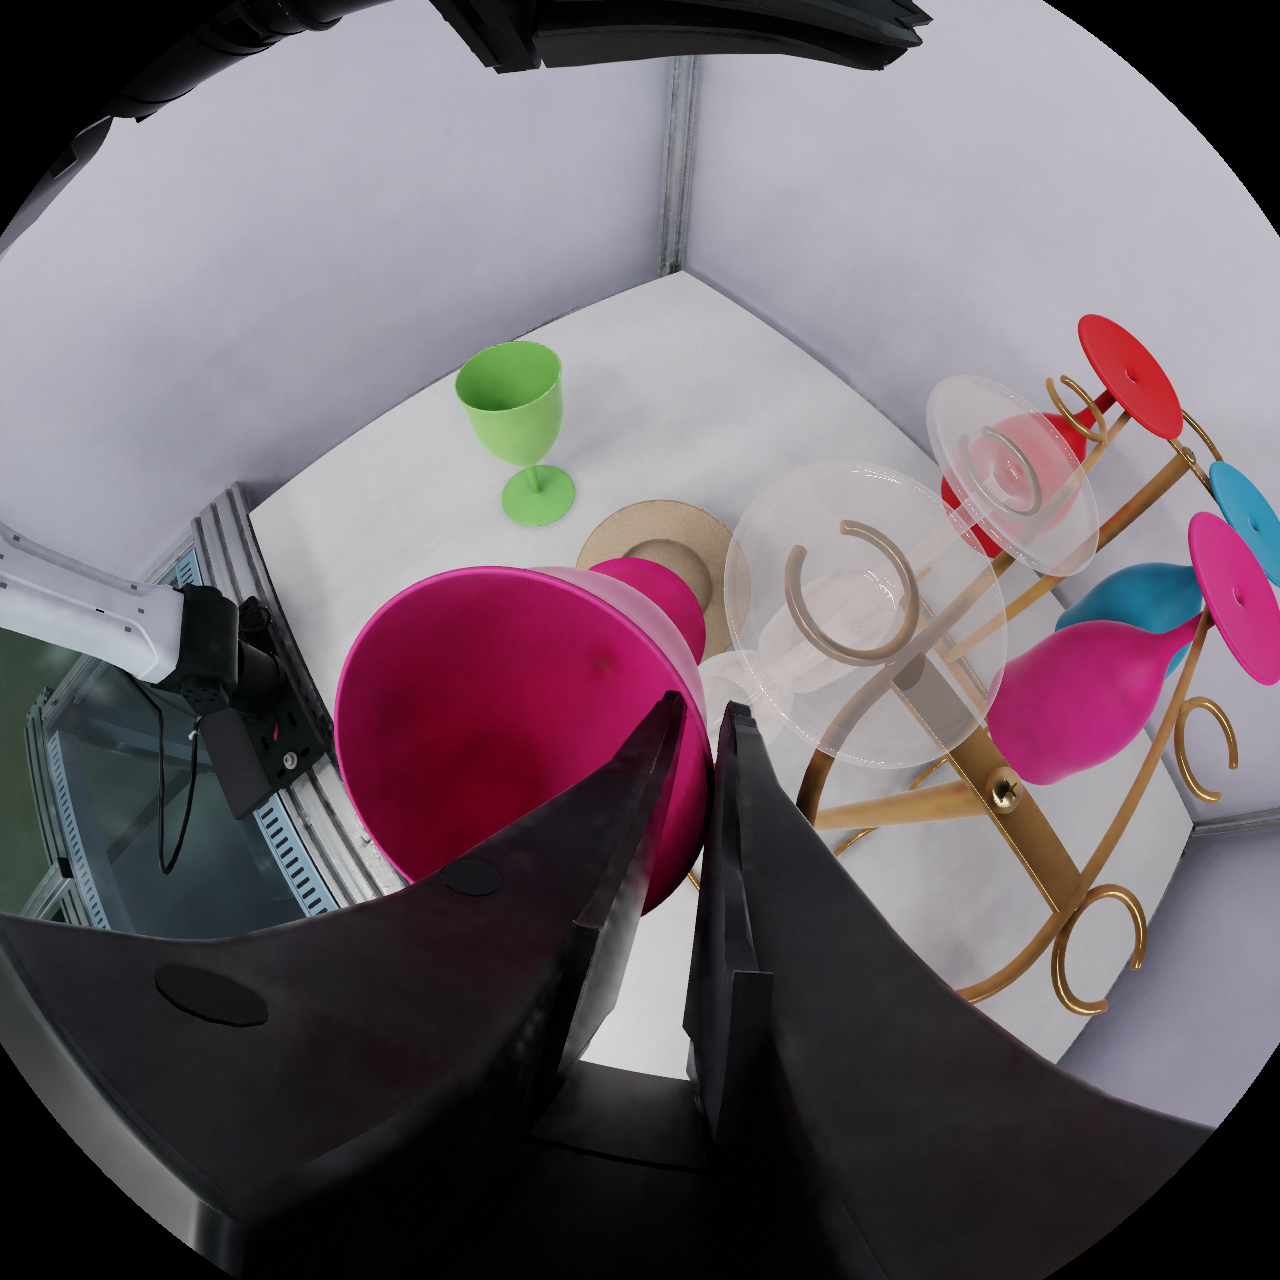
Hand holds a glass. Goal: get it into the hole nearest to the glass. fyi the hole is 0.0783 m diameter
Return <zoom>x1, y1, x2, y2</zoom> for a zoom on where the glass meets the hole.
<zoom>300, 420, 850, 970</zoom>
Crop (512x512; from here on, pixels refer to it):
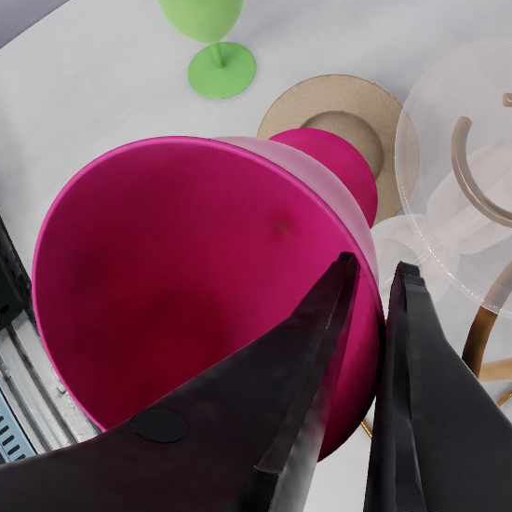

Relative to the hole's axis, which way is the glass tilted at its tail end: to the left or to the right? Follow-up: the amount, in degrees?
0 deg

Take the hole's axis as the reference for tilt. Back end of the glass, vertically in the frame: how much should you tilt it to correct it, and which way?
4°, down
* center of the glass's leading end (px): (306, 199)
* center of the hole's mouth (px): (335, 158)
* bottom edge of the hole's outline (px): (335, 204)
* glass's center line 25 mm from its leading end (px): (297, 208)
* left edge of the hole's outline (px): (288, 157)
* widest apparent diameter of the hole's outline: 96 px
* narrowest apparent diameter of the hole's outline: 93 px
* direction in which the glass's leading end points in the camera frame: [0.14, -0.18, 0.97]

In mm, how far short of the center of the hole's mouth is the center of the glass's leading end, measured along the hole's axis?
Unclear from nearly end-on: probably 106 to 147 mm. A side view would help.
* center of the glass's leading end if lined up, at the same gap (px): (309, 201)
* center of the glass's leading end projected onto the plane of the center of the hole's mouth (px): (333, 157)
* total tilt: 4 deg
